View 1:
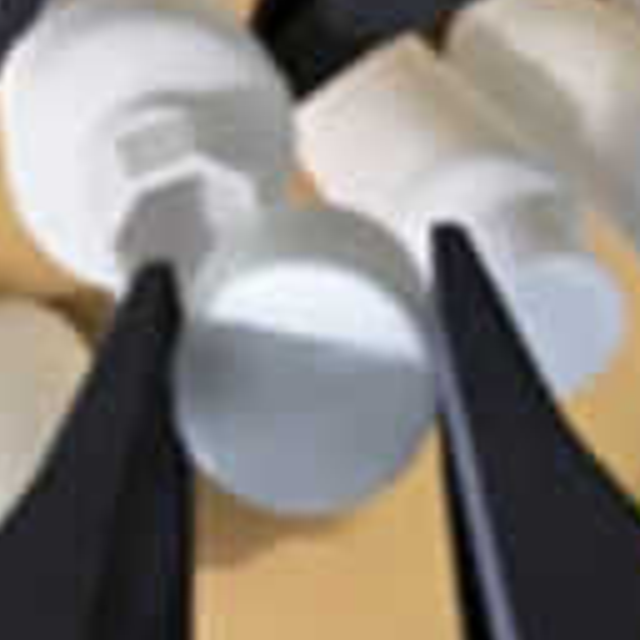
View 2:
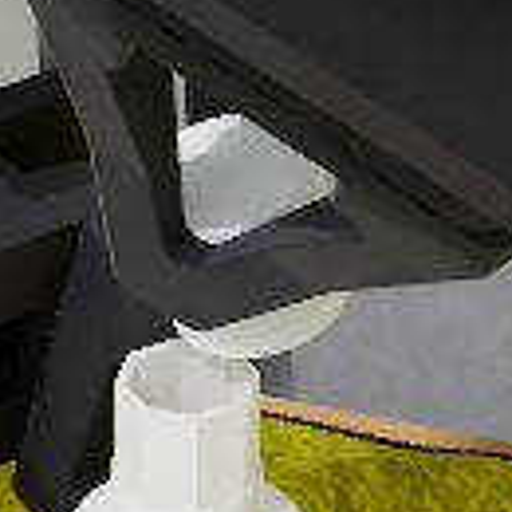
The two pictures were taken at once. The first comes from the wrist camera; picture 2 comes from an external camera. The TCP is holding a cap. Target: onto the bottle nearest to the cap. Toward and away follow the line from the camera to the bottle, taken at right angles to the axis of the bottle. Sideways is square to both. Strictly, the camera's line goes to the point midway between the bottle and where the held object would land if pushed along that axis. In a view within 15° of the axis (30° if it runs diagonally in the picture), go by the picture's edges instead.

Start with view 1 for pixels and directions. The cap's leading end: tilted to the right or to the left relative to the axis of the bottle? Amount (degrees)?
right, 11 degrees
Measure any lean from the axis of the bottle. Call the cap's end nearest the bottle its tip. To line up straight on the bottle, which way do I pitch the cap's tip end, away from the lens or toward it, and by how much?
Toward the lens, 12°
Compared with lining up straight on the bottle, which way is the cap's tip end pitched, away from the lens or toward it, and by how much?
Away from the lens, 12°
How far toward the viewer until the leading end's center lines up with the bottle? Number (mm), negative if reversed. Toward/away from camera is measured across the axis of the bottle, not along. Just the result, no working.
+9.0
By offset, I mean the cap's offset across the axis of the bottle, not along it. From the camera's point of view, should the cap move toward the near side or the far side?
Toward the near side.
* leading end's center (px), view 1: [311, 317]
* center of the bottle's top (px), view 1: [192, 246]
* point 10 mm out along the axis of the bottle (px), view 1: [208, 283]
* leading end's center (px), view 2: [262, 295]
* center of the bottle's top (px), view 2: [187, 378]
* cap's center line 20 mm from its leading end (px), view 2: [229, 187]
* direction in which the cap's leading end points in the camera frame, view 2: [0.23, 0.70, 0.68]
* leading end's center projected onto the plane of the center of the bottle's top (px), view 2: [261, 351]
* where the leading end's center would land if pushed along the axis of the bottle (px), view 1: [292, 282]
